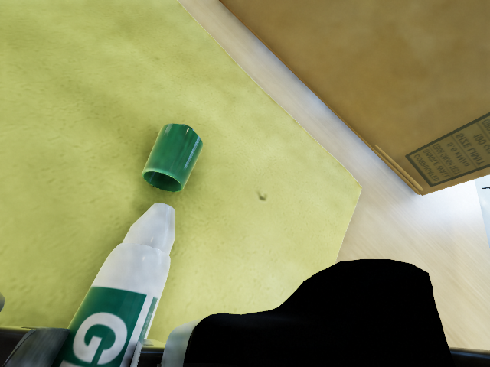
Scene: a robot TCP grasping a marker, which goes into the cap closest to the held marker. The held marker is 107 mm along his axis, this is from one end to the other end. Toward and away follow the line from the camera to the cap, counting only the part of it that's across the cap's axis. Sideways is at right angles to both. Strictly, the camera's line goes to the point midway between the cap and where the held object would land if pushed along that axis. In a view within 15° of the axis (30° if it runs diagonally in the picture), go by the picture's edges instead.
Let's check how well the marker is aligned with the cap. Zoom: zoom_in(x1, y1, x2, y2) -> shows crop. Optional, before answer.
zoom_in(20, 130, 240, 350)
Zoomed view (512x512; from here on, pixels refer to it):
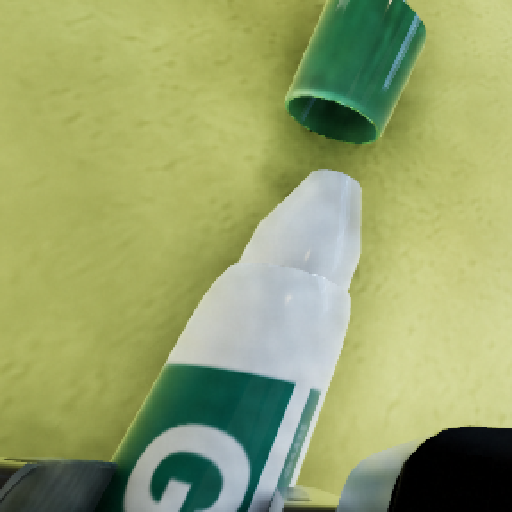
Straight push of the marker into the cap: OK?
No. Swing the marker's rear end 10° away from the viewer, pivoting on its leading end. Move the marker 4 mm to the left. Then slide it straight in.
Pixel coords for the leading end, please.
[336, 183]
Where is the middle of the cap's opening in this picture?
[333, 121]
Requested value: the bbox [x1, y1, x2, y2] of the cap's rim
[287, 96, 377, 143]
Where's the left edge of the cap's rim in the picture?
[287, 104]
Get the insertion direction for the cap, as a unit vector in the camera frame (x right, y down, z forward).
[0.16, -0.85, 0.51]
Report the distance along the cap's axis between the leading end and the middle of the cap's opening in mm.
10 mm
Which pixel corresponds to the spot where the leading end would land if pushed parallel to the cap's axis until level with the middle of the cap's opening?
[358, 130]
